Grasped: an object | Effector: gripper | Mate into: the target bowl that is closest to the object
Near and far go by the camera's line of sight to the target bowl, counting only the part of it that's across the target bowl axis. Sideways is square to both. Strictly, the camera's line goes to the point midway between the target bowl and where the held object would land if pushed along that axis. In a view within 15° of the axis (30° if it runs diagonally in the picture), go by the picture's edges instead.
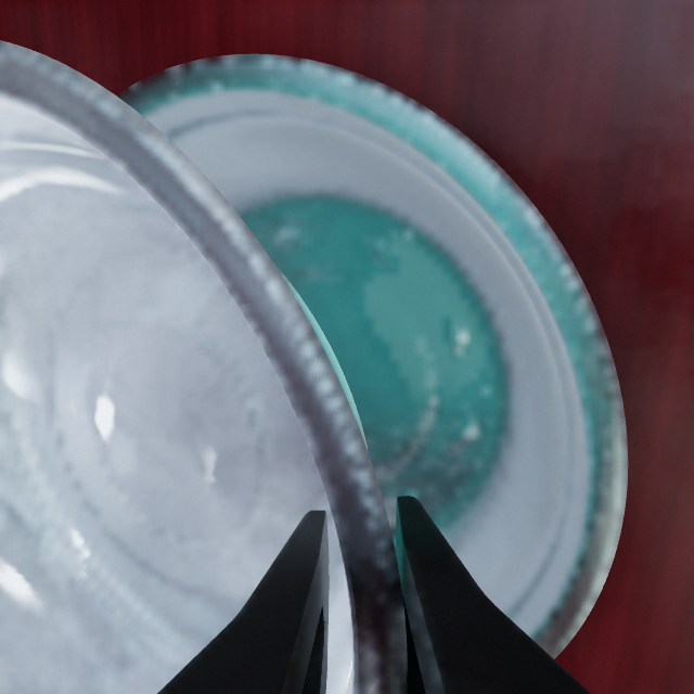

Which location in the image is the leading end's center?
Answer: (170, 431)
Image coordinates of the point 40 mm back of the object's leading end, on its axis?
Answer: (35, 499)
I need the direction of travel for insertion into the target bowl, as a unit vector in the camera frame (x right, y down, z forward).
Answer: [0.44, -0.27, 0.85]
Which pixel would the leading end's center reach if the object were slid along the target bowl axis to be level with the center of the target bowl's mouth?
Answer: (203, 413)
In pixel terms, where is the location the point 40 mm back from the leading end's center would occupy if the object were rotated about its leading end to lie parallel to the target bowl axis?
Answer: (43, 504)
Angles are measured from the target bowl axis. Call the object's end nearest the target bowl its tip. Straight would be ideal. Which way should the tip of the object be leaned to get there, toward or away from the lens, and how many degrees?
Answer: Away from the lens, 2°
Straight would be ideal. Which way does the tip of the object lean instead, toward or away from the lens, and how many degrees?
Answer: Toward the lens, 2°
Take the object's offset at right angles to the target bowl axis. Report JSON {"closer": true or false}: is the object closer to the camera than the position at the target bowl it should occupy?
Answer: {"closer": false}
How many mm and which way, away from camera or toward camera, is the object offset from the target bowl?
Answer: 11.4 mm away from the camera.
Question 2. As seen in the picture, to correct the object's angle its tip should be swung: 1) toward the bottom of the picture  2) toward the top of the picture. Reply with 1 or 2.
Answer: 2
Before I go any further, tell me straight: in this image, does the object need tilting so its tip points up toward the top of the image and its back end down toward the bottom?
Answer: Yes
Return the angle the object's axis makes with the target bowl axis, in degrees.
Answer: 4°
